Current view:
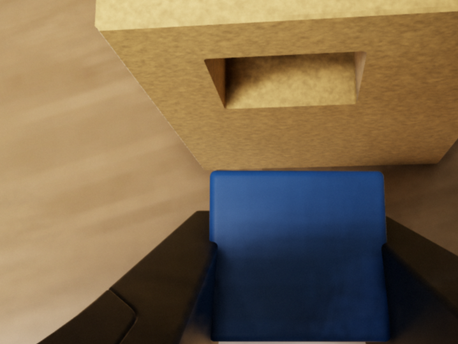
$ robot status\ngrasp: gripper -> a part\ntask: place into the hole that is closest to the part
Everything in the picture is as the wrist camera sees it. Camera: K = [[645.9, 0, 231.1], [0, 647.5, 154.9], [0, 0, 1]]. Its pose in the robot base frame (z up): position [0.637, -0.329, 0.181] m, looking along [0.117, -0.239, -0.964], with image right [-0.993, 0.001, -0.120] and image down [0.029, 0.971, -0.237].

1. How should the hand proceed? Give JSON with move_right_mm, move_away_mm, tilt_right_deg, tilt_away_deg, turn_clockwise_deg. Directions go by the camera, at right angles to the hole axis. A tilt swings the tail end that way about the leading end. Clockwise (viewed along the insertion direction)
{"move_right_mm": 0.1, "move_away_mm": 6.1, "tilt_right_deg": 0, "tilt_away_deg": -2, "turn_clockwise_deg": -8}

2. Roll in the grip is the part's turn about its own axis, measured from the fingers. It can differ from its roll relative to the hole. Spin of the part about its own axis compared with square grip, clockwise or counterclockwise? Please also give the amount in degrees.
1° counterclockwise

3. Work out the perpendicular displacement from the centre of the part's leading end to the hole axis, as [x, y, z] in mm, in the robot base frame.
[0.1, 0.0, -6.1]
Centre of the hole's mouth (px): (287, 83)
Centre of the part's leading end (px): (288, 184)
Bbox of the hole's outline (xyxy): [203, 51, 367, 109]
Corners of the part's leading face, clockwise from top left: (209, 169), (384, 170), (351, 195), (213, 194)
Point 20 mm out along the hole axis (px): (289, 192)
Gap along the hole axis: 19.7 mm
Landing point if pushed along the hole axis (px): (286, 71)
